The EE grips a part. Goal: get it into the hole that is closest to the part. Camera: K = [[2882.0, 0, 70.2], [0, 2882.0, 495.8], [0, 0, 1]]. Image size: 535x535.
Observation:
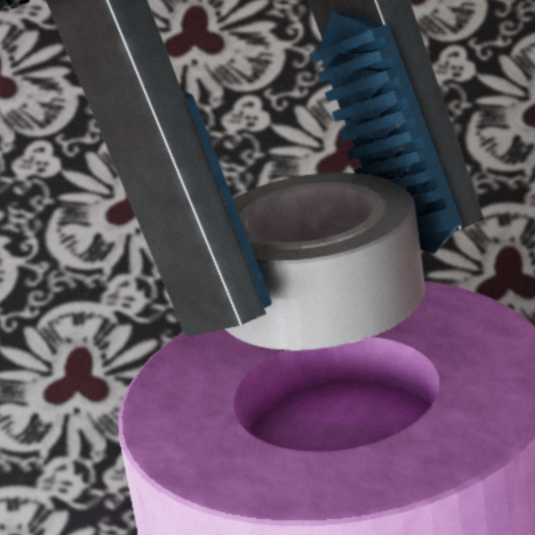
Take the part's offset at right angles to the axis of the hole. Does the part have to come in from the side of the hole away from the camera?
Yes

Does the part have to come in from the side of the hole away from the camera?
Yes

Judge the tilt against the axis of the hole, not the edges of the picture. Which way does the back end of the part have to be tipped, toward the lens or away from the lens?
Toward the lens
